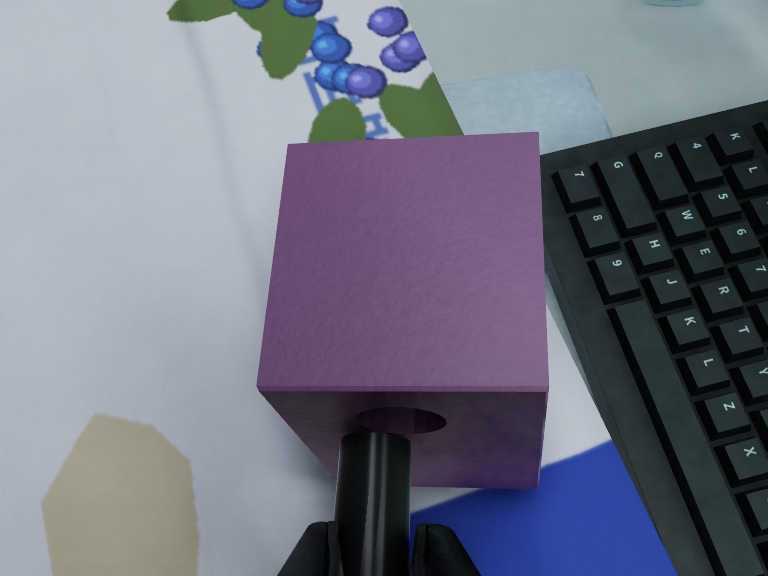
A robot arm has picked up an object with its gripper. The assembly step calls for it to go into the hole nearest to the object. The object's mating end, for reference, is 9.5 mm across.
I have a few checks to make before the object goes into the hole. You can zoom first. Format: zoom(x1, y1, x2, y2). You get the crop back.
zoom(270, 346, 500, 576)
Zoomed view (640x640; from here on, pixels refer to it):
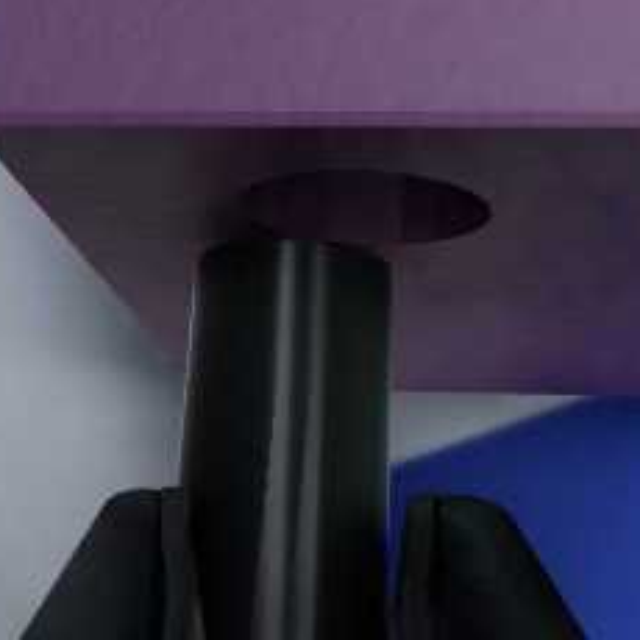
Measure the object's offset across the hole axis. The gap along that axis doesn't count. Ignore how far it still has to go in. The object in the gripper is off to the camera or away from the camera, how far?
Away from the camera, 6 mm.
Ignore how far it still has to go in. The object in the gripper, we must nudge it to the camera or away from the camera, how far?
To the camera, 6 mm.
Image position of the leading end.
(294, 264)
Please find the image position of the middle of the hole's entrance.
(364, 209)
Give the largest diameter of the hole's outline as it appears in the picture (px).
256
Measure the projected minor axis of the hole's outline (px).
75
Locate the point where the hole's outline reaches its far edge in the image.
(361, 244)
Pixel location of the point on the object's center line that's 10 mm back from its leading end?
(282, 490)
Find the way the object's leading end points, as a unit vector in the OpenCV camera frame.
[0.05, -0.91, 0.41]
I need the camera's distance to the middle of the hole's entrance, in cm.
9.8 cm
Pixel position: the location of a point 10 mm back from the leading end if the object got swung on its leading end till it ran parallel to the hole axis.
(281, 489)
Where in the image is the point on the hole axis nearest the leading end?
(363, 234)
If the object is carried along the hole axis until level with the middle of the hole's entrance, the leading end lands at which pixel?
(295, 241)
